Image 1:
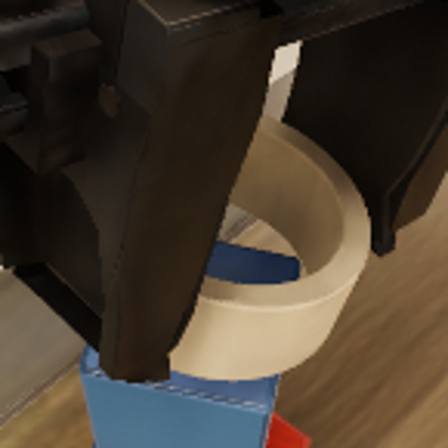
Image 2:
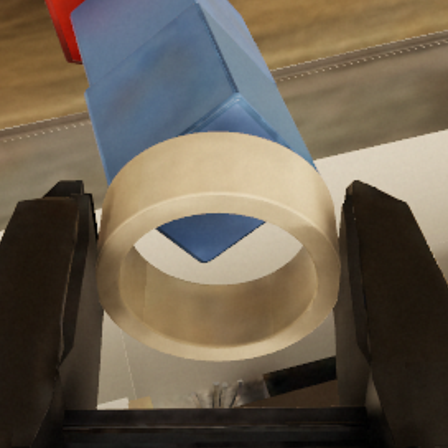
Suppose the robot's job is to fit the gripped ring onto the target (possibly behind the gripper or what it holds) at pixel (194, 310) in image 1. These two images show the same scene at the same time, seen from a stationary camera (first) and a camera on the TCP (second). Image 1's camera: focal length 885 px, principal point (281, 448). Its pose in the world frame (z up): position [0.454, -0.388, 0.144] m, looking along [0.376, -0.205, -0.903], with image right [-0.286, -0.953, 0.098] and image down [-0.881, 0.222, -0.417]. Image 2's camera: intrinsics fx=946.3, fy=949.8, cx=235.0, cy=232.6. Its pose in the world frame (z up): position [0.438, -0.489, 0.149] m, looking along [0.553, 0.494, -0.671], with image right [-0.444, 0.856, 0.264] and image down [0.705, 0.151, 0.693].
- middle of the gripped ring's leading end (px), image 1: (206, 272)
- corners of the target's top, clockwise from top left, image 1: (124, 217), (305, 255), (271, 413), (73, 372)
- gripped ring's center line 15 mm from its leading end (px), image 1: (231, 195)
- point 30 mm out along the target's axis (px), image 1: (197, 176)
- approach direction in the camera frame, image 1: [-0.10, 0.42, 0.90]
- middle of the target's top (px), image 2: (220, 189)
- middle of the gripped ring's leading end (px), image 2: (218, 221)
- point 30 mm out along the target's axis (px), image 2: (268, 313)
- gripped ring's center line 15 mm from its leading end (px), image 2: (218, 284)
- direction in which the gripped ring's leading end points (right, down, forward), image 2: [-0.01, -0.70, 0.71]
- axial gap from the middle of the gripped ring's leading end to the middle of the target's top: 7.6 mm
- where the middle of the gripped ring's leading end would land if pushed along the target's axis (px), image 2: (207, 192)
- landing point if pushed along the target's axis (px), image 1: (205, 301)
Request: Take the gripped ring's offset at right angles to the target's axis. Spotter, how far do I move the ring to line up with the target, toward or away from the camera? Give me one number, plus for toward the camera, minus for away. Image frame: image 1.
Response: +1.8 mm
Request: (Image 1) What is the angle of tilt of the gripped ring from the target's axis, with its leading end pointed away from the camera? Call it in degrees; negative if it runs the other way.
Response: -9
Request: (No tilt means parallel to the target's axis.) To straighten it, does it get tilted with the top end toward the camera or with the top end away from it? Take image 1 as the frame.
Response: Top toward
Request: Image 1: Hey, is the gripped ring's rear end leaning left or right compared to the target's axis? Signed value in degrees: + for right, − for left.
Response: +11
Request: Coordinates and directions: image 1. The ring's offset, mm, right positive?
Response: 1.6 mm
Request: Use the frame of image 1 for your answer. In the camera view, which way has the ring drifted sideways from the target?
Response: To the right
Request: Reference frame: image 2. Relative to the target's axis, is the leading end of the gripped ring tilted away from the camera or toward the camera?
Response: away
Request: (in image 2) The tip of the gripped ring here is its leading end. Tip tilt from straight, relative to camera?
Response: 5° away from the camera.
